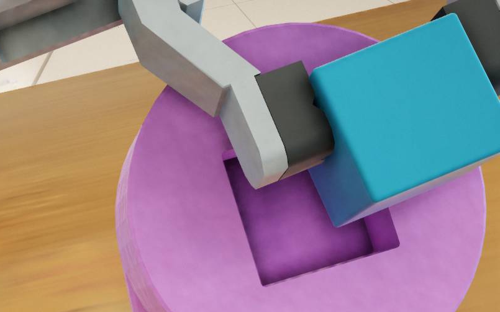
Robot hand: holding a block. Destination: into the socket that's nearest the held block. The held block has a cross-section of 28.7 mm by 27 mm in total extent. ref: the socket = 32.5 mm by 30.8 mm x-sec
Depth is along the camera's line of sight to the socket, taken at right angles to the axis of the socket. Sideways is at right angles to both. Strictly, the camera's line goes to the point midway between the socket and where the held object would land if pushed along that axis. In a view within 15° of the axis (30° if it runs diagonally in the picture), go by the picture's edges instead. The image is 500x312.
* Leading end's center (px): (369, 146)
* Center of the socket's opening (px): (311, 199)
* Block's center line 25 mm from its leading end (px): (409, 111)
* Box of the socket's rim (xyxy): [220, 113, 401, 288]
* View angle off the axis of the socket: 21 deg
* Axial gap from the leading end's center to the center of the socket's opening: 5.0 mm
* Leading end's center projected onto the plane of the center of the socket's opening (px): (360, 151)
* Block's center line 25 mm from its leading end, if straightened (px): (424, 116)
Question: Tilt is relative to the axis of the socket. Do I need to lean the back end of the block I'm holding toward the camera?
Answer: No.
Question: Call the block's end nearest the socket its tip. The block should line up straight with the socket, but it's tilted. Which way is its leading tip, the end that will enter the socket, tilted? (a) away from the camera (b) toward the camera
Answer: a
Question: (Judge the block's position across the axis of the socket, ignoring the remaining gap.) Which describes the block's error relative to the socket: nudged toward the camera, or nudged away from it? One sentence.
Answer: It's nudged away from the camera.
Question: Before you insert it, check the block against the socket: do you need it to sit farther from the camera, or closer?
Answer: Closer
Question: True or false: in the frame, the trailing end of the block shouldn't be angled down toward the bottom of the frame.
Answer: False
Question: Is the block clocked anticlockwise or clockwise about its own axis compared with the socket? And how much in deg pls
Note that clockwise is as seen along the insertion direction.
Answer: Anticlockwise, 6 deg
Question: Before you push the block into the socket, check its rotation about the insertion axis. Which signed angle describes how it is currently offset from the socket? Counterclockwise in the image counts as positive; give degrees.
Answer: +6°
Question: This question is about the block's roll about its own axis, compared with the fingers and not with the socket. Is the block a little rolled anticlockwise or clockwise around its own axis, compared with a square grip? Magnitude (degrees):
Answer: Anticlockwise, 1 deg
